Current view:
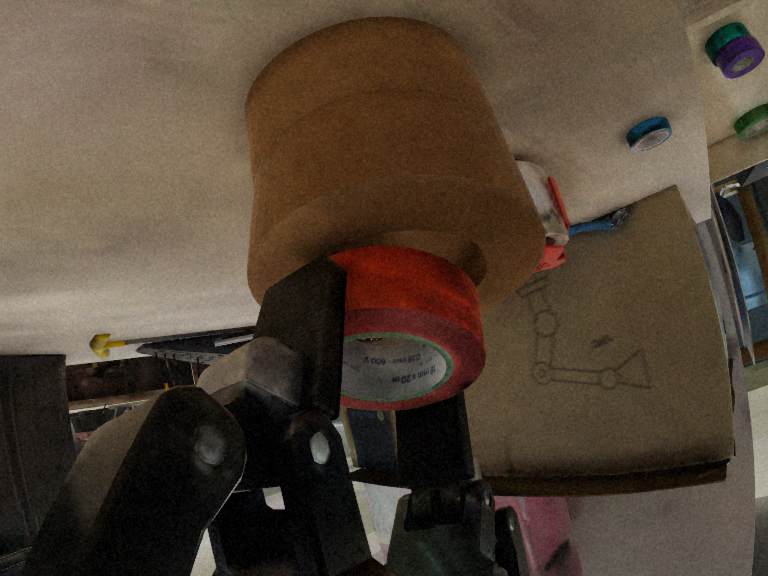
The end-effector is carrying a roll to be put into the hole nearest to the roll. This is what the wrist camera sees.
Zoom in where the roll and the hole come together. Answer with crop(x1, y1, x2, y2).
crop(180, 150, 580, 550)
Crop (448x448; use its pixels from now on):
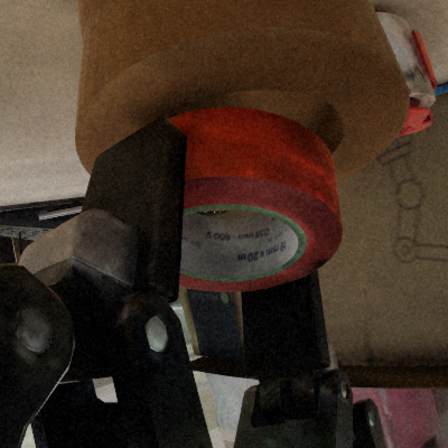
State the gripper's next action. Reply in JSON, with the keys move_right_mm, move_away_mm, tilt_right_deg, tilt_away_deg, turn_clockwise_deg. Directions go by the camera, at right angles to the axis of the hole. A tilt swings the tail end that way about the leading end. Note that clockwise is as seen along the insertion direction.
{"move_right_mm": 5.8, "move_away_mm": 3.0, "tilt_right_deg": 5, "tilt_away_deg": 14, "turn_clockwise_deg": 0}
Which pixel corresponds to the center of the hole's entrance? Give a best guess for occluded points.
(247, 149)
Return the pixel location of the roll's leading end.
(229, 182)
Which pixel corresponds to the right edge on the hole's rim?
(344, 134)
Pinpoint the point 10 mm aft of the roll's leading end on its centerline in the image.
(230, 215)
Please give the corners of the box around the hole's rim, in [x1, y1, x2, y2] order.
[147, 90, 344, 190]
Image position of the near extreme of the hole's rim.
(240, 90)
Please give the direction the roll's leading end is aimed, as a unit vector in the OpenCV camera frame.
[-0.01, -0.75, 0.66]
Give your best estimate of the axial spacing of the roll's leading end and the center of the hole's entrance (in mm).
10.2
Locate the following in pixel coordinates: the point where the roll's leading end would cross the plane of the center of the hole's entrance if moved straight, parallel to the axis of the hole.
(224, 147)
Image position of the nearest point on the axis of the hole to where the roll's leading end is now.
(252, 183)
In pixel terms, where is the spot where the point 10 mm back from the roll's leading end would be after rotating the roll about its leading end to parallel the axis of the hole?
(234, 219)
